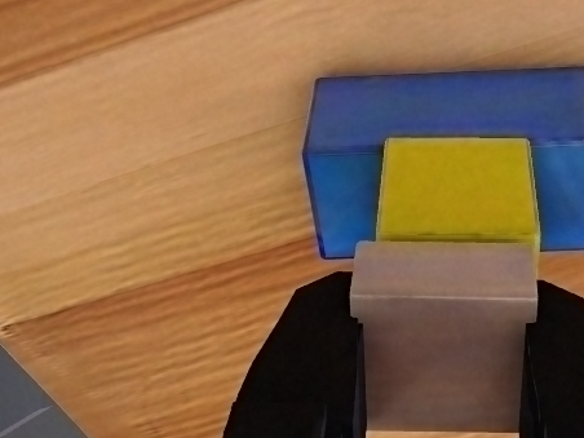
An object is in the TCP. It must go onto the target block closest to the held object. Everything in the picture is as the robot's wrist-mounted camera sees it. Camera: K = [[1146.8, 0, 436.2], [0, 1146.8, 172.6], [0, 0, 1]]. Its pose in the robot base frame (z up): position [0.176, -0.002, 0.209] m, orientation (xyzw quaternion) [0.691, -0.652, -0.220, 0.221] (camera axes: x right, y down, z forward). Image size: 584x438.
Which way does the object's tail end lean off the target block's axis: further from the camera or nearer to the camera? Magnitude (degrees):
nearer, 2 degrees
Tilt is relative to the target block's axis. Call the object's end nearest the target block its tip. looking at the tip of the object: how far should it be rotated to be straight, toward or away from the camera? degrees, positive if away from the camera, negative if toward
-2°
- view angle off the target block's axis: 43 degrees
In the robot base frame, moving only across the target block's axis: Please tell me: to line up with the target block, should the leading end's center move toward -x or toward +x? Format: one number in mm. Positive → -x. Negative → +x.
2
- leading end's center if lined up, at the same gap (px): [458, 318]
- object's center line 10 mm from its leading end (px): [443, 349]
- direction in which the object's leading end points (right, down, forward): [0.02, -0.56, 0.83]
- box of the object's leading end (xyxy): [356, 239, 533, 373]
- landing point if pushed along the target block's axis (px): [444, 289]
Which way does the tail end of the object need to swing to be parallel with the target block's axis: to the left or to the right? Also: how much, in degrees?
0 degrees
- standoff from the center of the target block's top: 5 mm
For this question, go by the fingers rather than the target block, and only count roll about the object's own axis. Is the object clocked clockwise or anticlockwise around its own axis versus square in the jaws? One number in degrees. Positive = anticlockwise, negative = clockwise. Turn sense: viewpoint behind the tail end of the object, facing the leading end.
0
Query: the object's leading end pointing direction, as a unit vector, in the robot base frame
[-0.04, 0.00, -1.00]
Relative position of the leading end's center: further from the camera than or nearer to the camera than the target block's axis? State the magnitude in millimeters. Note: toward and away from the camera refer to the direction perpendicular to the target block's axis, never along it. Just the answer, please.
nearer, 2 mm
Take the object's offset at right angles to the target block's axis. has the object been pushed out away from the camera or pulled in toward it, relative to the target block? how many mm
pulled in toward the camera, 2 mm
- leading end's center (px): [444, 309]
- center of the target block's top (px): [458, 298]
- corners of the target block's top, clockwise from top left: [374, 233], [542, 234], [534, 358], [380, 357]
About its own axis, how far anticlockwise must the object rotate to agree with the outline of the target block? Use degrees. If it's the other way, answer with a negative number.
1
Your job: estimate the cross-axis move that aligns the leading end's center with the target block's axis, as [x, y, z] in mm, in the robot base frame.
[-2.0, -2.5, 0.0]
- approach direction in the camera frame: [0.02, -0.59, 0.81]
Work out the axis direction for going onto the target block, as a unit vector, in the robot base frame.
[0.00, 0.00, -1.00]
